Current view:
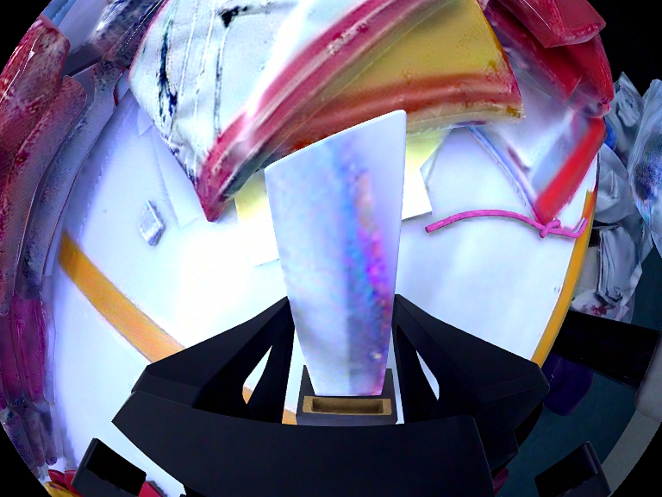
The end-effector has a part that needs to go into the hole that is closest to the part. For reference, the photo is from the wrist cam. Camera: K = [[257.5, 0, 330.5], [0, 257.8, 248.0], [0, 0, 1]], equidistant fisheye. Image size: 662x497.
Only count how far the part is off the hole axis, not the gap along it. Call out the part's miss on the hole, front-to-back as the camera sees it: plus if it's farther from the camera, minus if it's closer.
+7 mm

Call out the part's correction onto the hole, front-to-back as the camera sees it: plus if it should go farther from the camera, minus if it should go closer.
-7 mm

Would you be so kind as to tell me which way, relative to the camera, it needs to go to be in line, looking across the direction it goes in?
Toward the camera

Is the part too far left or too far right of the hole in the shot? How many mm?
Left, 1 mm

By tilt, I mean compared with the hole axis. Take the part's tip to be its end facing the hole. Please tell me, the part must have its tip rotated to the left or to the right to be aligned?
To the left.
